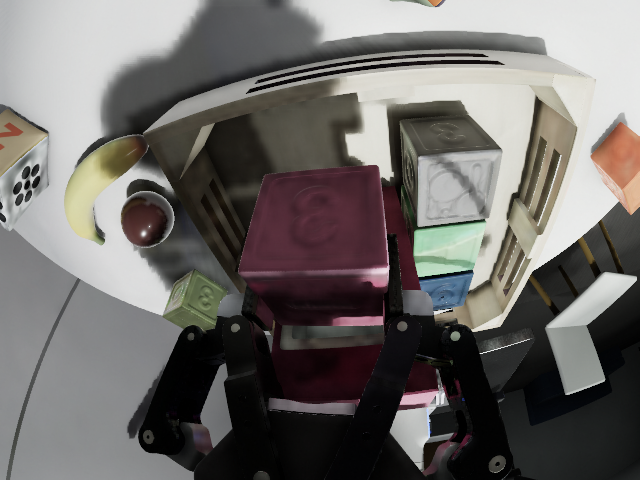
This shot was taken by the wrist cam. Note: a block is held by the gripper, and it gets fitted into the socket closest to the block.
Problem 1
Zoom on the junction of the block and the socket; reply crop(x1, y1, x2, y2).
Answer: crop(200, 100, 480, 380)
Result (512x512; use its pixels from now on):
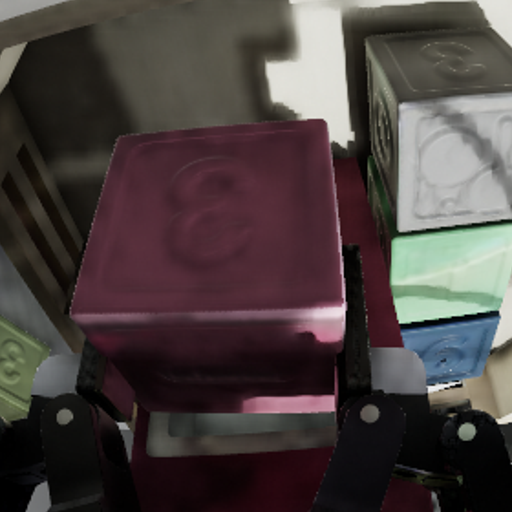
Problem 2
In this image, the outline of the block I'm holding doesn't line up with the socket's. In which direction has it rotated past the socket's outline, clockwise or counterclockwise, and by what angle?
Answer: Clockwise, 3°.
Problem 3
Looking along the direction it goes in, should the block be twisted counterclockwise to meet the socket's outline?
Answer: Yes.
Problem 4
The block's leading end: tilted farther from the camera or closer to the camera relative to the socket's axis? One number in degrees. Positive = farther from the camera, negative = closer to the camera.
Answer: 8
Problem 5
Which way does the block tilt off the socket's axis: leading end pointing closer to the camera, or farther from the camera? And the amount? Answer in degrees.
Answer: farther, 8°
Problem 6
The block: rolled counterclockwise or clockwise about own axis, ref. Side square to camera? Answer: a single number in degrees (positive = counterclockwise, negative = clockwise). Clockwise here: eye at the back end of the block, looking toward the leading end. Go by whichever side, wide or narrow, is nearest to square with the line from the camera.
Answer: -16
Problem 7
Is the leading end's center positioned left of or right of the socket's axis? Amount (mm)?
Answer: left, 3 mm
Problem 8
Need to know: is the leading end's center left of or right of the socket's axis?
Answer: left
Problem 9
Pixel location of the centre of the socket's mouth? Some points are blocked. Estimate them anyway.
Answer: (261, 351)
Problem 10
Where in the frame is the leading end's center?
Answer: (244, 329)
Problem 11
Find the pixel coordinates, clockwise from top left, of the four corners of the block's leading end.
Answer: (167, 260), (330, 252), (338, 413), (146, 413)
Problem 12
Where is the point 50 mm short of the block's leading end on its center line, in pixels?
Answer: (214, 218)
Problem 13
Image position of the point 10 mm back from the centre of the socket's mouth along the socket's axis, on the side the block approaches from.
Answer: (256, 332)
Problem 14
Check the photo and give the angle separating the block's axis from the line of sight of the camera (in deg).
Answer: 30°
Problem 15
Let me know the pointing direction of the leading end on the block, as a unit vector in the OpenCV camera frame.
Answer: [0.17, 0.59, 0.79]
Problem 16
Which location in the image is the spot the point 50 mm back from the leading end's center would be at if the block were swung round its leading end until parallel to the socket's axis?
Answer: (207, 198)
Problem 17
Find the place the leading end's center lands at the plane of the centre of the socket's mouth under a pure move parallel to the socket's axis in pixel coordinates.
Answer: (250, 353)
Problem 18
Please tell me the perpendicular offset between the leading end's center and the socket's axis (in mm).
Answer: 3 mm
